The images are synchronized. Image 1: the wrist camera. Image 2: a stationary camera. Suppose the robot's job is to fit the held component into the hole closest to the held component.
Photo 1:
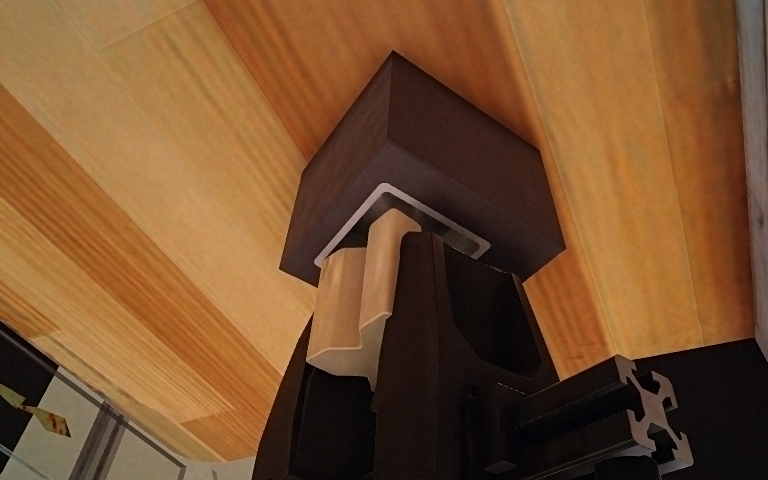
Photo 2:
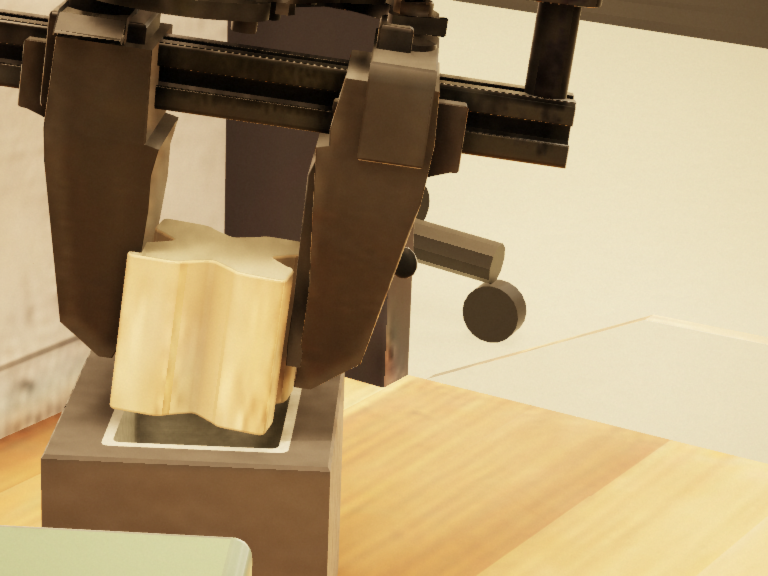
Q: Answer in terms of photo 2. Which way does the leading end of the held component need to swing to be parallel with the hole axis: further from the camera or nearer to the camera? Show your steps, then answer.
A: Leading end at [203, 399]
20 mm back along its center line: [219, 277]
If it were straight, that would be at [205, 278]
The difference has a component of 1.5 px further from the camera
At about 2.01 px/mm, that's 1.5 / 2.01 = 0.7 mm
Its rear end leans asin(0.7 / 20) = 2° that way, so its leading end points nearer to the camera
Answer: Further
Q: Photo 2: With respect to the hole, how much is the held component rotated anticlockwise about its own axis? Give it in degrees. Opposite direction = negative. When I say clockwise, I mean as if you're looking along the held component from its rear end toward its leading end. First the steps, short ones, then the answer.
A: Across its leading end, its midline runs from [127, 385] to [280, 413]
Matched to the hole, that would run from [126, 387] to [281, 410]
So it's rolled about 6° clockwise
Answer: -6
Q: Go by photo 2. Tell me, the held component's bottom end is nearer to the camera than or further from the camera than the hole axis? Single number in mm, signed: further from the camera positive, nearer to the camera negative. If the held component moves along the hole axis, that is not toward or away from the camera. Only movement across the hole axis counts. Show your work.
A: Photo 2: leading end at [203, 399], hole at [205, 414]
Photo 1: leading end at [398, 262], hole at [399, 254]
Let g be the gap along the axis, d the offset away from photo 2's camera, and s the offset to the right in photo 2
s ≈ -0.2 mm
In photo 2 it looks 2.5 mm out along the axis: 0.93 g + 0.37 d = 2.5
In photo 1 it looks -0.2 mm across the axis (right is positive): 0.88 d - 0.48 s = -0.2
Solving: g = 2.8 mm, d = -0.3 mm
Answer: -0.3
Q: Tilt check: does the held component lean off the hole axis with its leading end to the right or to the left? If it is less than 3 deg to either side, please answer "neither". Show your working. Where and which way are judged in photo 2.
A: Leading end at [203, 399]
20 mm back along its center line: [219, 277]
If it were straight, that would be at [205, 278]
The difference has a component of 14.3 px to the right
At about 6.47 px/mm, that's 14.3 / 6.47 = 2.2 mm
Its rear end leans asin(2.2 / 20) = 6° that way, so its leading end points to the left
Answer: Left
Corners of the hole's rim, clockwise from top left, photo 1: [385, 189], [482, 246], [412, 308], [320, 262]
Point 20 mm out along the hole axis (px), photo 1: [397, 325]
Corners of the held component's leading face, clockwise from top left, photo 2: [146, 363], [293, 390], [265, 437], [107, 408]
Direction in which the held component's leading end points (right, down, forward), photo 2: [-0.14, 0.95, 0.27]
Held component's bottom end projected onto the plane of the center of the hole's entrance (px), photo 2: [203, 415]
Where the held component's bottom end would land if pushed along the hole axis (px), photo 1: [398, 253]
